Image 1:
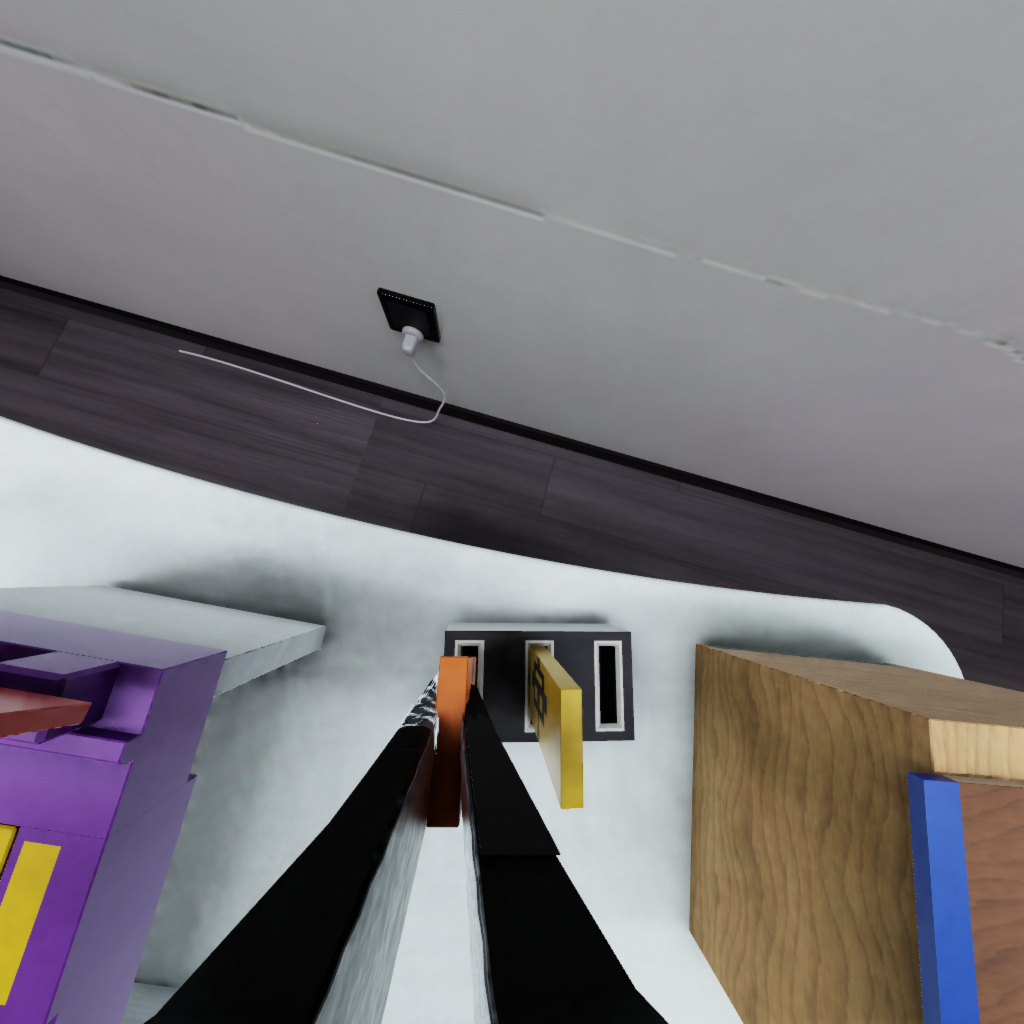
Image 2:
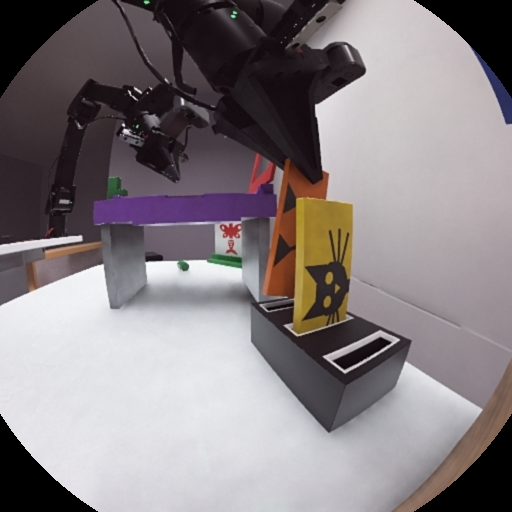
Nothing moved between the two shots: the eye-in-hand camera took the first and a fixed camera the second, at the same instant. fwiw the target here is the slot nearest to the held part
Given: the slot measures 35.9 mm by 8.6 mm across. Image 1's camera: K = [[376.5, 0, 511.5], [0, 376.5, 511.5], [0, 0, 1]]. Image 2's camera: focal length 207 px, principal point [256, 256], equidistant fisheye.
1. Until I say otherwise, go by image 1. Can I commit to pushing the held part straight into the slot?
No. Tilt the held part's tail end 11 degrees away from the viewer, pivoting on its leading end. Move the held part 3 mm toward the viewer. Then push it straight in.
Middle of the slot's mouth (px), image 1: [468, 685]
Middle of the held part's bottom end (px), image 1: [466, 696]
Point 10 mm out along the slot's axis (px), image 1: [467, 692]
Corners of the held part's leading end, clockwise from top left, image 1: [461, 656], [476, 656], [472, 739], [456, 739]
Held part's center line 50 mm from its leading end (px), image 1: [459, 711]
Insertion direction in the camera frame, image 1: [-0.08, 0.16, 0.98]
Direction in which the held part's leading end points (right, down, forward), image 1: [-0.07, 0.36, 0.93]
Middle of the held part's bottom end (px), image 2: [286, 295]
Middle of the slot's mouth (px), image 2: [290, 303]
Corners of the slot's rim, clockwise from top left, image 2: [262, 305], [307, 297], [316, 301], [268, 310]
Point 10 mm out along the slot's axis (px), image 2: [290, 289]
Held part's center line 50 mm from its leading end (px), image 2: [300, 223]
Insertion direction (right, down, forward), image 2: [0.00, 0.99, 0.14]
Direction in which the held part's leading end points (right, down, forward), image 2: [-0.18, 0.98, 0.05]
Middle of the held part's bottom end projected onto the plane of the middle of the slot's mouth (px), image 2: [286, 303]
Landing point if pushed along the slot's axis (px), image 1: [467, 692]
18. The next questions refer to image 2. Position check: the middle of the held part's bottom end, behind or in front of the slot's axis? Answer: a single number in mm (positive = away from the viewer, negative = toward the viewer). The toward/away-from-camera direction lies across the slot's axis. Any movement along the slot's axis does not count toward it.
-1
